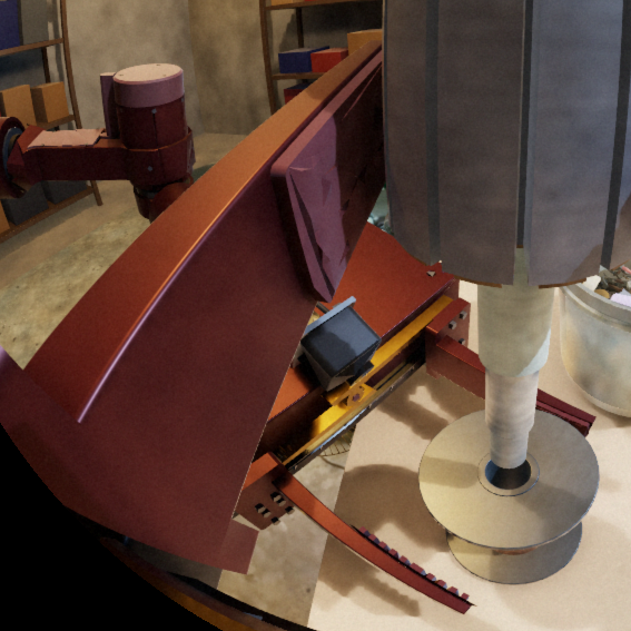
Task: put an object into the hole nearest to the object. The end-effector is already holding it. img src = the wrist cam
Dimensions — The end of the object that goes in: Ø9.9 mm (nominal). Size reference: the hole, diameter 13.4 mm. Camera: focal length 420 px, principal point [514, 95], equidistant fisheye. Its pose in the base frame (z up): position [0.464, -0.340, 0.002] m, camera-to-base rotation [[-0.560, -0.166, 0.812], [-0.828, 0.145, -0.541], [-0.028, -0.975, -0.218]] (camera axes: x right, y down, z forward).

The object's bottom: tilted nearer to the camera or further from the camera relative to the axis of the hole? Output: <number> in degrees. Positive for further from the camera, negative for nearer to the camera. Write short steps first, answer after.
If it were straight, the object would be seen about 28° from end-on
It's seen about 31° from end-on
Its upper end leans 31 - 28 = 3° further from the camera, so its bottom points nearer to the camera
So: -3
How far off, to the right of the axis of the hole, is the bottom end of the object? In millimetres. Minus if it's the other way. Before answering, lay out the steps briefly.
Bottom at [508, 456], hole at [508, 471]
Gap along the axis ≈ 14.6 mm
Pushed straight in, it lands at [509, 476]
Its miss has a component of 1.1 px to the right
Scale that way ≈ 3.32 px/mm
Offset = 1.1 / 3.32 = 0.3 mm
So: 0.3
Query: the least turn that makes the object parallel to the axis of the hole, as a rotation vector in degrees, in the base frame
[-5, -1, 0]
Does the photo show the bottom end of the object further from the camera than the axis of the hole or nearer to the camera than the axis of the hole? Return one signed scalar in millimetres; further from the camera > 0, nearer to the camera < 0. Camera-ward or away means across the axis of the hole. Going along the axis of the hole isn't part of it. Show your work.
Bottom at [508, 456], hole at [508, 471]
Gap along the axis ≈ 14.6 mm
Pushed straight in, it lands at [509, 476]
Its miss has a component of 5.5 px nearer to the camera
Scale that way ≈ 2.61 px/mm
Offset = 5.5 / 2.61 = 2.1 mm
So: -2.1
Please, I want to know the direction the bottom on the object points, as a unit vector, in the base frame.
[-0.01, 0.08, -1.00]
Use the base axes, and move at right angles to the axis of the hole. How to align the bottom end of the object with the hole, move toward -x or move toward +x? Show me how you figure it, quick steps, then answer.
Move to the right ≈ -0.3 mm, along [-0.49, -0.87, 0.00]
Move further from the camera ≈ 2.1 mm, along [0.87, -0.49, 0.00]
x: -0.3 × -0.49 + 2.1 × 0.87 = 2.0 mm
So: +x
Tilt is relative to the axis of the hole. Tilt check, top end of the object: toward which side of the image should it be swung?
Left
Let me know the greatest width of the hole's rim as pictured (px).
46
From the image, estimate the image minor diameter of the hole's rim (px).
35
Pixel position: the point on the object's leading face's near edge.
[509, 470]
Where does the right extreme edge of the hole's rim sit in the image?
[530, 469]
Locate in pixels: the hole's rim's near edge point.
[509, 489]
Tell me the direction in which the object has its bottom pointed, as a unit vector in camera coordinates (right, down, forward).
[-0.03, 0.99, 0.16]
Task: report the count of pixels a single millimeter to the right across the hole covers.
3.3
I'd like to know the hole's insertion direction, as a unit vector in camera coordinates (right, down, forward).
[0.03, 0.98, 0.22]
